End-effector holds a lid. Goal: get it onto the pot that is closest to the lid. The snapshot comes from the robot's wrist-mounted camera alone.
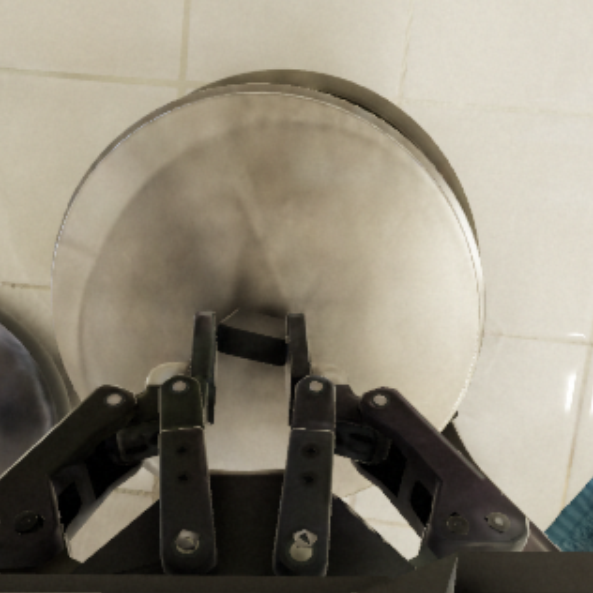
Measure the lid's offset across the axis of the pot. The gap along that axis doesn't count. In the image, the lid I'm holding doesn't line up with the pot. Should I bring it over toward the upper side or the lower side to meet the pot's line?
upper

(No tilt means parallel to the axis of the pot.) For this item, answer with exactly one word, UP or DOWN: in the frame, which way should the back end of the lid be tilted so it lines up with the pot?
UP
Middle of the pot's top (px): [277, 282]
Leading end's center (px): [263, 319]
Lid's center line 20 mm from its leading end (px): [257, 332]
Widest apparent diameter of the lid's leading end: 439 px
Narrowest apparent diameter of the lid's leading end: 415 px
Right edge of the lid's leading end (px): [485, 320]
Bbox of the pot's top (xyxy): [84, 69, 480, 475]
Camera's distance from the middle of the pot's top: 26.2 cm
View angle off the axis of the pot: 6°
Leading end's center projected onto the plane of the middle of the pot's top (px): [268, 315]
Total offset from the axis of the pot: 15.0 mm
